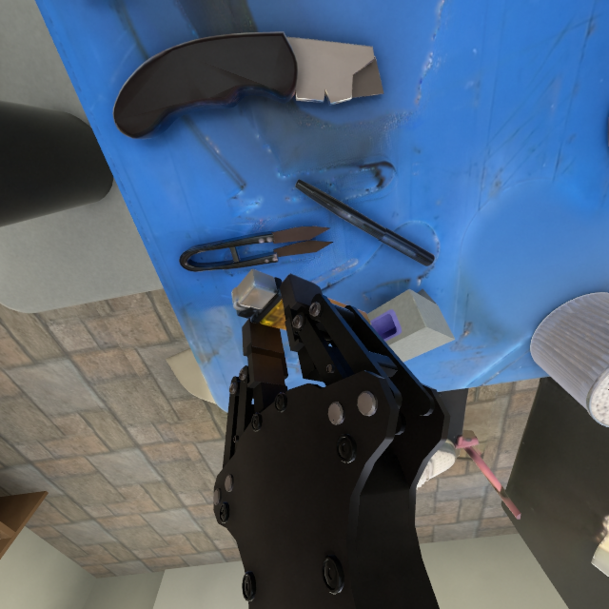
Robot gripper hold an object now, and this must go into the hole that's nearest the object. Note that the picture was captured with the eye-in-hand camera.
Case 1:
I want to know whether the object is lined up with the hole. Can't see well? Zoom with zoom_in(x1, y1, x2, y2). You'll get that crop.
zoom_in(230, 200, 470, 440)
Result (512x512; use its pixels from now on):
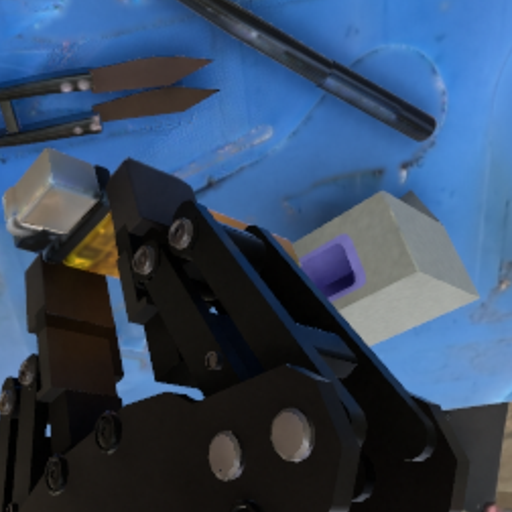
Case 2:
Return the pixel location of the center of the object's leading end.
[268, 275]
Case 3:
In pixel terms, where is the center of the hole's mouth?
[313, 280]
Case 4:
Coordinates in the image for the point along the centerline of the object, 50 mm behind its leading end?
[136, 234]
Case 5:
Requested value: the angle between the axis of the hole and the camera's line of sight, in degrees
34 deg
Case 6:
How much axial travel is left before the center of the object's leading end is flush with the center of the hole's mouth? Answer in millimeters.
35.3 mm
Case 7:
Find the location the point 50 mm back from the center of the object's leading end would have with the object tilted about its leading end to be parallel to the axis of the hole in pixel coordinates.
[139, 235]
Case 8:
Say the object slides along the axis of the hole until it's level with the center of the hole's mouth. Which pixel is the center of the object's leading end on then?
[333, 296]
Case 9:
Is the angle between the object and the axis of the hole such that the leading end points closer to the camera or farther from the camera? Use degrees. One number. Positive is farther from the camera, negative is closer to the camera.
-2
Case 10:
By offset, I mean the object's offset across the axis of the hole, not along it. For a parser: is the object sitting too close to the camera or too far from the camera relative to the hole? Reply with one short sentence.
It is too close to the camera.
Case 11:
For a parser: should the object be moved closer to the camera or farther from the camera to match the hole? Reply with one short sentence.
It should be moved farther from the camera.
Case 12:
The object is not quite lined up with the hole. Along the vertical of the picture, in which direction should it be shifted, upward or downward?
Upward
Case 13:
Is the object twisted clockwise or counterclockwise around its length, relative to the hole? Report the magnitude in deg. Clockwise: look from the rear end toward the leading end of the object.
counterclockwise, 6 deg
